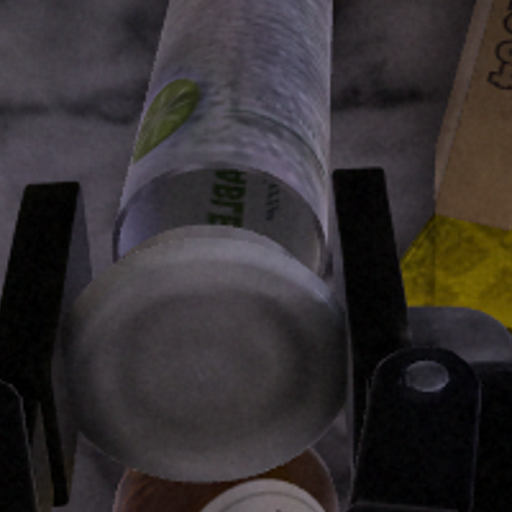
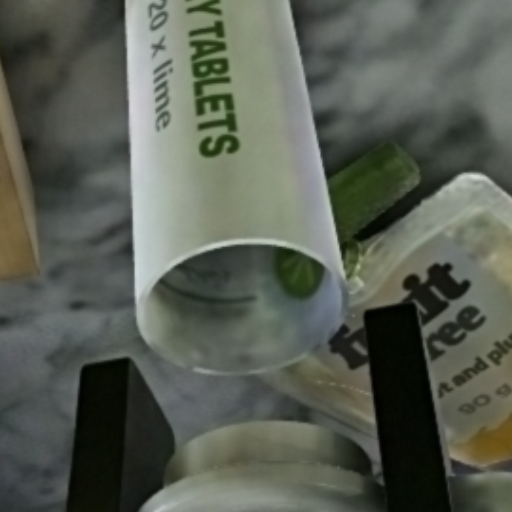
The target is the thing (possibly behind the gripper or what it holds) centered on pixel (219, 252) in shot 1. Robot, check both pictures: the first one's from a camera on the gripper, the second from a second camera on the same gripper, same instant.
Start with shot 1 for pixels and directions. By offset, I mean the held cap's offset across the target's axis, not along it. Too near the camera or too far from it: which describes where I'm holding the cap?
Too near the camera.
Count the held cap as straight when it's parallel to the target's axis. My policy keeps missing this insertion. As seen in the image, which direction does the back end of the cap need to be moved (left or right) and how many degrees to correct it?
Left, 4 degrees
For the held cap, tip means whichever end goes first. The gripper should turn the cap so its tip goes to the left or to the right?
So the tip goes to the right.
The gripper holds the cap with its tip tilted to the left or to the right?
The tip is tilted to the left.
